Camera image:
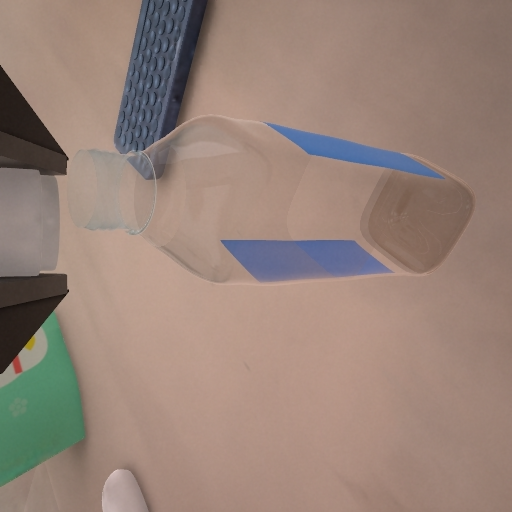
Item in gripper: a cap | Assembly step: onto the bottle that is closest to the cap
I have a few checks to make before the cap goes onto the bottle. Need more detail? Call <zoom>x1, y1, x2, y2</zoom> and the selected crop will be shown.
<zoom>0, 130, 230, 360</zoom>
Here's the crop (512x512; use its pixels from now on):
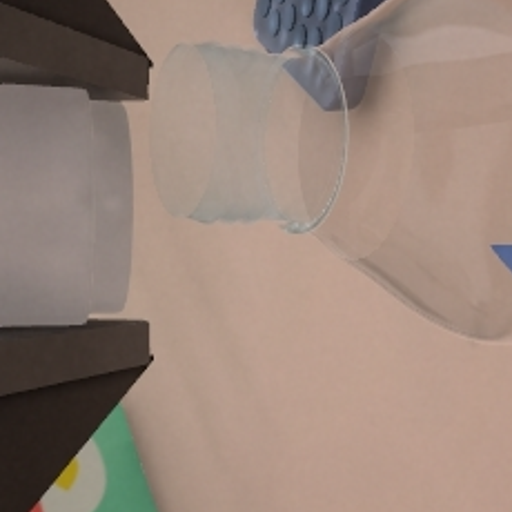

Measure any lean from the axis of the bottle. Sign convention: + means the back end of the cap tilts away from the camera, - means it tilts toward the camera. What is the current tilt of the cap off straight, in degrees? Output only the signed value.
+13
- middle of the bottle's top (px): (195, 132)
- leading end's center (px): (121, 208)
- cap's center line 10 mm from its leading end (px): (41, 206)
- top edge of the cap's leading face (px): (122, 102)
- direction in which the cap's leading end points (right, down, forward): [0.88, 0.00, 0.47]

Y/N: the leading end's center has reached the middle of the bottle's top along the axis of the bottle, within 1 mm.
no
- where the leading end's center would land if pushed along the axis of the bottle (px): (196, 209)
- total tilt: 13°
